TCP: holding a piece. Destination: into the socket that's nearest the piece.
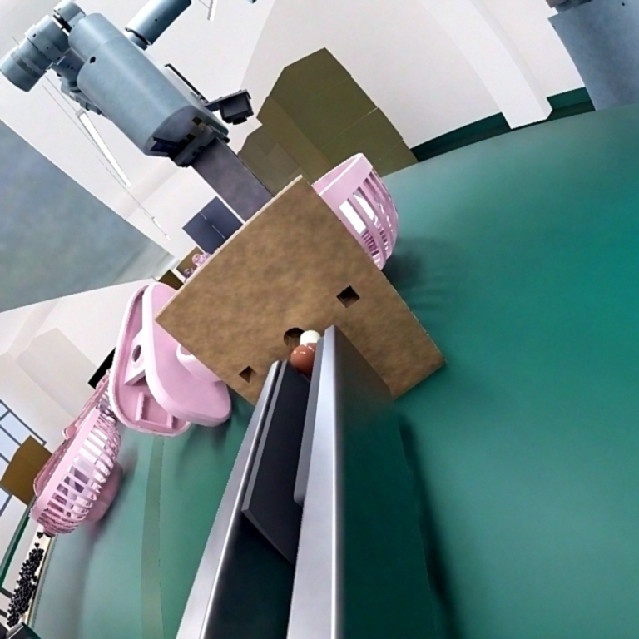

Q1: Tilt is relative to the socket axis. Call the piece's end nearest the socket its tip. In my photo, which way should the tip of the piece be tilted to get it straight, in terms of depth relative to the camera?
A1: Away from the camera

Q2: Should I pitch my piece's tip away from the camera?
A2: Yes.

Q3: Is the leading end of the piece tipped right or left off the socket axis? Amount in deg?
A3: Right, 2 degrees

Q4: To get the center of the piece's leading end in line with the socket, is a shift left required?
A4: Yes

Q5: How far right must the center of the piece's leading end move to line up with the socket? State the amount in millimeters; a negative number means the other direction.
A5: -5

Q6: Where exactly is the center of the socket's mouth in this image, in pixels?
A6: [295, 338]

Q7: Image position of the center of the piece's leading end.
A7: [310, 338]

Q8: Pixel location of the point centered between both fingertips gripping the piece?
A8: [331, 378]

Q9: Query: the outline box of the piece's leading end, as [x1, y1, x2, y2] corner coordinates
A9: [300, 330, 321, 346]

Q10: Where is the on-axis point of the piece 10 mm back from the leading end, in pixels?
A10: [311, 360]

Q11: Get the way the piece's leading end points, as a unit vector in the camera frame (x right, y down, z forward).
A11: [-0.05, -0.60, 0.80]

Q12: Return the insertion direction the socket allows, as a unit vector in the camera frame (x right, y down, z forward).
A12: [-0.08, -0.43, 0.90]

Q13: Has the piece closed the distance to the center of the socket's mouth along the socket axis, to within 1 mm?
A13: Yes

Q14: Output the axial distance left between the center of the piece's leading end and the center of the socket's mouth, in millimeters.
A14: 1 mm

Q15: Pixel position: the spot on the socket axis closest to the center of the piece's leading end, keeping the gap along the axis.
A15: [295, 339]

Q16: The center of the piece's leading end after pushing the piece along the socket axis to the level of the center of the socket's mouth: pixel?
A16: [310, 337]

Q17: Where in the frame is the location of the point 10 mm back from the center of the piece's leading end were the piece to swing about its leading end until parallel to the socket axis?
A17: [312, 355]
